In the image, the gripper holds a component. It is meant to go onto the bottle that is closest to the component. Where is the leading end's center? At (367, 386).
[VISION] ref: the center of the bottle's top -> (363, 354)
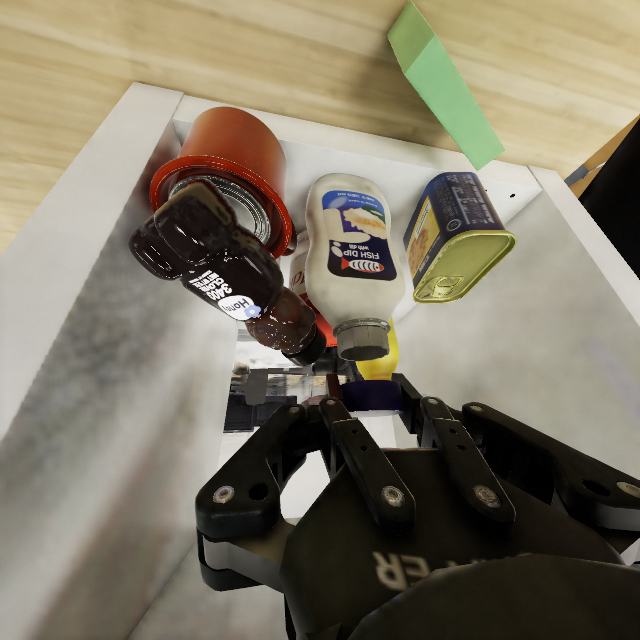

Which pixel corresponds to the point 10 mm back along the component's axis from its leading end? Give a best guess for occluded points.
(369, 402)
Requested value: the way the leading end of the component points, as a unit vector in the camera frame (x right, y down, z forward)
[-0.01, -0.89, 0.47]
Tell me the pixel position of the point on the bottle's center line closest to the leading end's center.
(366, 385)
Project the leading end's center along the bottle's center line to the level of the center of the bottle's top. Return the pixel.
(364, 354)
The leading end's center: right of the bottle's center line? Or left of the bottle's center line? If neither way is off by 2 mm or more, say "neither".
neither
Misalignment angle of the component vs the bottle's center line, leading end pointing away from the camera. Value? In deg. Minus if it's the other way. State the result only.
2
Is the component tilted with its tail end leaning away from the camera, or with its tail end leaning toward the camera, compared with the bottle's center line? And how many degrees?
2 degrees toward
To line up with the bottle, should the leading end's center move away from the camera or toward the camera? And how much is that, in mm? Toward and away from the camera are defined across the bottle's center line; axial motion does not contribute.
Unclear from this view: somewhere between 4.0 mm toward and 7.0 mm away. A closer look or another angle would help.
